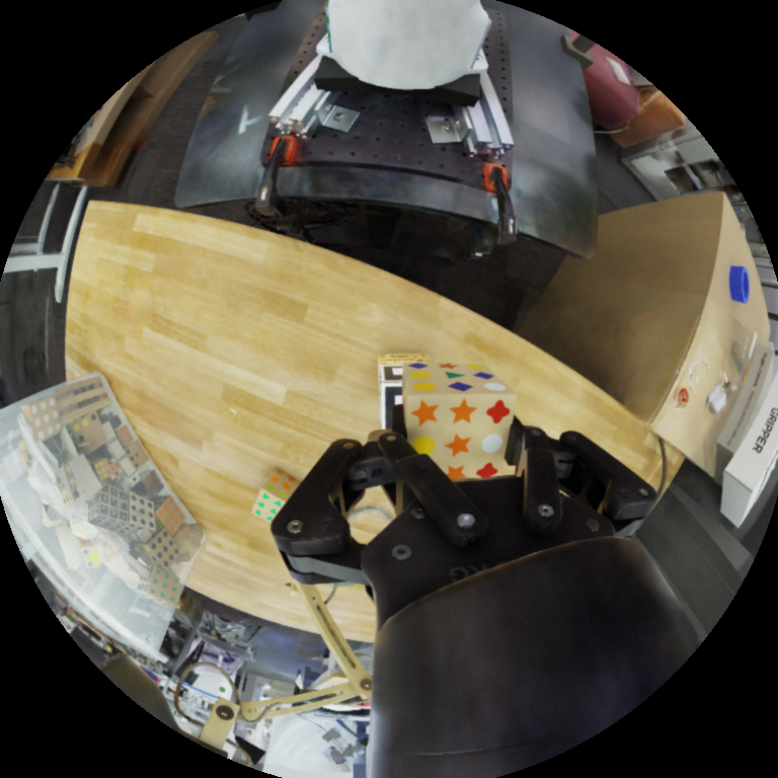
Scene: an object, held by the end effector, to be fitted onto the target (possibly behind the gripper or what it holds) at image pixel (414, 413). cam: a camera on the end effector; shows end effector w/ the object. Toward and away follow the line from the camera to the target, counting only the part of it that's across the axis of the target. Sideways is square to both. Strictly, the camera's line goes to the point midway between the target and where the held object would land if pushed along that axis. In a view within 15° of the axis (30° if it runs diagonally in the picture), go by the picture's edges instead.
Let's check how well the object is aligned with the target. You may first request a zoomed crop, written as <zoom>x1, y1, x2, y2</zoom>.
<zoom>310, 290, 520, 500</zoom>
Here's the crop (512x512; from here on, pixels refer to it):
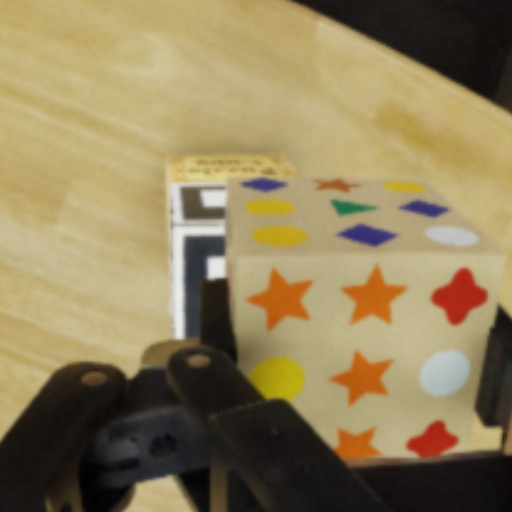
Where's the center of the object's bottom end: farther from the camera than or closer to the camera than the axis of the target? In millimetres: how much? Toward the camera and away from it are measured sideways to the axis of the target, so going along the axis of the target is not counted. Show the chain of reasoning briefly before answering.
Leading end at (323, 272), target at (254, 301)
Gap along the axis ≈ 32.1 mm
Pushed straight on, it lands at (301, 237)
Its miss has a component of 37.9 px closer to the camera
Scale that way ≈ 2.74 px/mm
Offset = 37.9 / 2.74 = 13.8 mm
Answer: 13.8 mm closer
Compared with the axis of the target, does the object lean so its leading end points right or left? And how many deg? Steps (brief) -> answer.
Leading end at (323, 272)
50 mm back along its center line: (357, 361)
If it were straight, that would be at (372, 354)
The difference has a component of 17.0 px left
At about 4.52 px/mm, that's 17.0 / 4.52 = 3.8 mm
Its tail end leans asin(3.8 / 50) = 4° that way, so its leading end points right
Answer: 4° right
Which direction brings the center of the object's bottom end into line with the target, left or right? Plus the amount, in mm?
23.2 mm left
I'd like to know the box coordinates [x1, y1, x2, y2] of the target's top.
[170, 221, 339, 374]
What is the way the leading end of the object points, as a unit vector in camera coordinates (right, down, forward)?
[0.02, -0.35, 0.94]
